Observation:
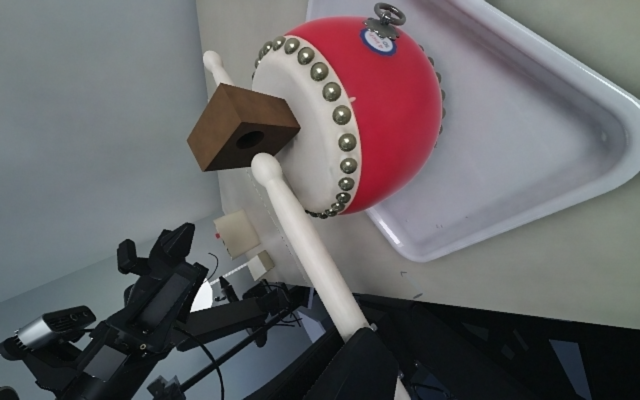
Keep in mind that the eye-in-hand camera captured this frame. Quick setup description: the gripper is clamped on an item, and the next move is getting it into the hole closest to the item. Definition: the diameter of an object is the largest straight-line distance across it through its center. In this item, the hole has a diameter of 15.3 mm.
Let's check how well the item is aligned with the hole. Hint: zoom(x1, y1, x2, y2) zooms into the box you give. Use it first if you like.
zoom(190, 100, 330, 240)
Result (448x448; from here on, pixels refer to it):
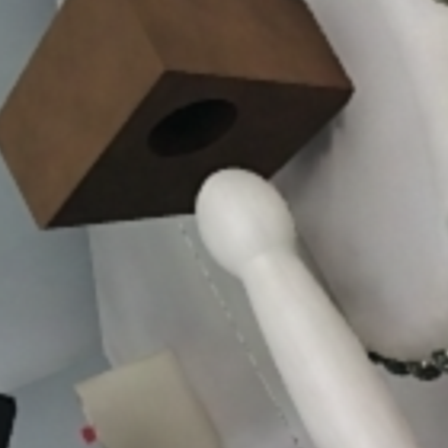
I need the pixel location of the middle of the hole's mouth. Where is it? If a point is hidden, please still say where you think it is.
(193, 129)
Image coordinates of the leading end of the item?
(218, 174)
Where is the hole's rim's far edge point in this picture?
(203, 148)
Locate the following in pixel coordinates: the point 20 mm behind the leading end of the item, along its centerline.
(275, 278)
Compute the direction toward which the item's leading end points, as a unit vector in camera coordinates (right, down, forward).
[-0.49, -0.86, 0.11]
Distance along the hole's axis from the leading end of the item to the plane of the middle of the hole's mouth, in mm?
6 mm
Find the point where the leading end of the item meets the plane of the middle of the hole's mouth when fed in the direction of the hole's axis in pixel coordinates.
(200, 141)
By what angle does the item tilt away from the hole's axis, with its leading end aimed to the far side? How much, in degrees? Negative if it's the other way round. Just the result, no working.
1
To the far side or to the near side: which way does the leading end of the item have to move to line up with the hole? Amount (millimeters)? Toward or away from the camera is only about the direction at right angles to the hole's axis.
5 mm to the near side
